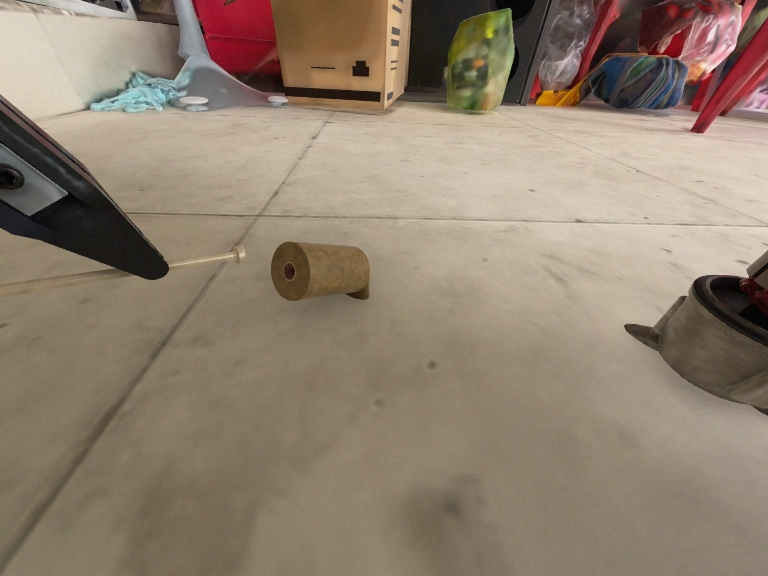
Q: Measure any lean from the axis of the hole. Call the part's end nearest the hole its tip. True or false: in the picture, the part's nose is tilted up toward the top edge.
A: True

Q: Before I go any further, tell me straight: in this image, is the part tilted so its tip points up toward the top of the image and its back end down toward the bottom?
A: Yes

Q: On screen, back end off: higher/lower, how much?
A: Lower, 10.0°

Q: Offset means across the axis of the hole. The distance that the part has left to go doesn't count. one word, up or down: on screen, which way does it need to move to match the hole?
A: down

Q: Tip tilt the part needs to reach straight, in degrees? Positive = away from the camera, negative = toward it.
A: +12.6°

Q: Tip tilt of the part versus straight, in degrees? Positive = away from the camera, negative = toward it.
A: -12.6°
